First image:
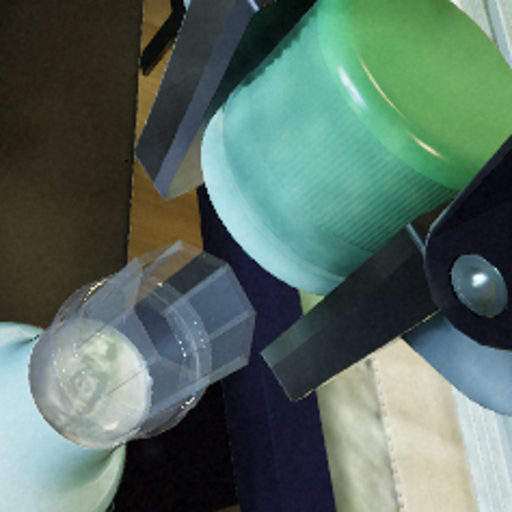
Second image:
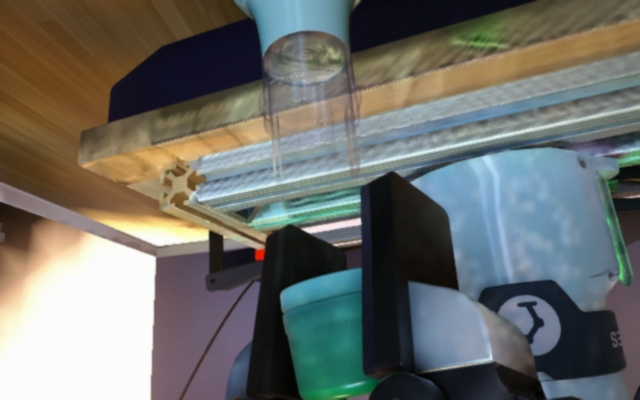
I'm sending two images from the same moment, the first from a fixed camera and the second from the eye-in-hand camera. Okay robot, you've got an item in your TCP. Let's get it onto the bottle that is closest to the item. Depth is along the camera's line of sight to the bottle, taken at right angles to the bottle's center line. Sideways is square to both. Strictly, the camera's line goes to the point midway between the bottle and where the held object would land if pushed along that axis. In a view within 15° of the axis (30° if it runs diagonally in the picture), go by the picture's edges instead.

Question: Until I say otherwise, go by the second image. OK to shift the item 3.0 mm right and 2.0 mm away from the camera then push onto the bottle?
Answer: Not yet. That move goes the wrong way. Tilt the item's back end 6° left, pivoting on its leading end. Move the item 3.0 mm left and 2.0 mm away from the camera. Then push it straight on.
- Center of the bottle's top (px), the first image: [192, 311]
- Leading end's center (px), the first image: [299, 196]
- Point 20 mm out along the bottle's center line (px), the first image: [285, 246]
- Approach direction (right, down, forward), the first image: [-0.43, 0.29, 0.86]
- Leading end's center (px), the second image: [341, 281]
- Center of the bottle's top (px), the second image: [317, 175]
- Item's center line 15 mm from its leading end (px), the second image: [357, 357]
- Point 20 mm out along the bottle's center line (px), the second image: [324, 261]
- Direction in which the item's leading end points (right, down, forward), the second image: [-0.20, -0.92, 0.34]
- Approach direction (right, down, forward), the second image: [-0.09, -0.94, 0.33]
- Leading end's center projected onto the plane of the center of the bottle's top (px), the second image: [329, 170]
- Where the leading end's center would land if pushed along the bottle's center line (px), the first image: [182, 286]
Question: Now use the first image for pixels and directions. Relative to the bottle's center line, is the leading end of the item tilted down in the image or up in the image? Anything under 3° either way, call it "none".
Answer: Down
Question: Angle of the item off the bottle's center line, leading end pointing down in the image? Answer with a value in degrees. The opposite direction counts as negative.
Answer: 5
